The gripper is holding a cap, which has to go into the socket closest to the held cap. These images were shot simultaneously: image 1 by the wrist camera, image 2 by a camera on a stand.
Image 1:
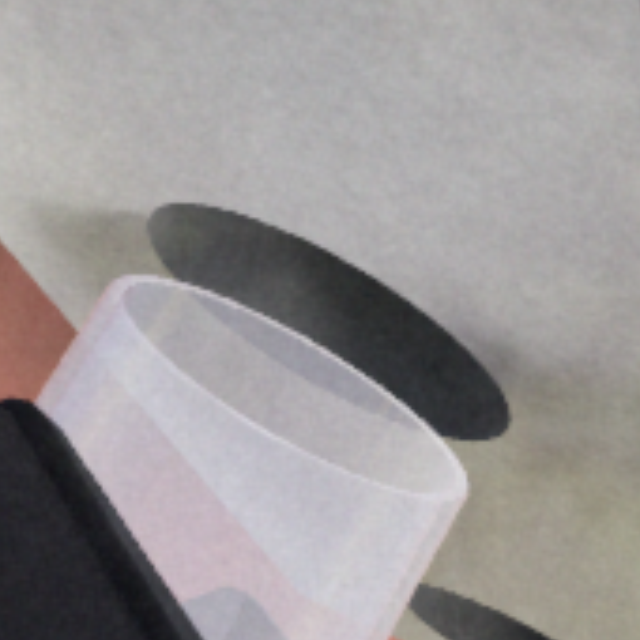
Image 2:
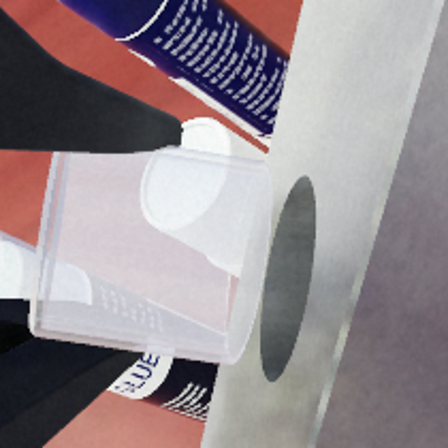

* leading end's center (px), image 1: (288, 393)
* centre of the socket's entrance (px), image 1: (327, 328)
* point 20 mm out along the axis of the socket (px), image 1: (164, 604)
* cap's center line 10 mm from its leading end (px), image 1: (206, 532)
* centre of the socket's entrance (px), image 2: (285, 278)
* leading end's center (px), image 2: (247, 263)
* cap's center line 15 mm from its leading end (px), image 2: (125, 244)
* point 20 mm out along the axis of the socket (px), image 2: (126, 253)
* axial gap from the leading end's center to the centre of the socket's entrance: 5.3 mm
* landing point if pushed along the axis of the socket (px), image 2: (289, 270)
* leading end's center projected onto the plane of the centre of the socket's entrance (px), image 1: (330, 321)

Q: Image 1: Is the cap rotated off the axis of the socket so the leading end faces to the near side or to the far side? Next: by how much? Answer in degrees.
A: 0 degrees

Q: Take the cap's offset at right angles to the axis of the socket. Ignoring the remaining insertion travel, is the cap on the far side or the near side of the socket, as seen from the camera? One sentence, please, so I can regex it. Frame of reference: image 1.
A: It is on the near side.

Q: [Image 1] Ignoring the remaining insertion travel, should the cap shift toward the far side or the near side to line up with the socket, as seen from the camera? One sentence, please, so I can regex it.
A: It should shift toward the far side.
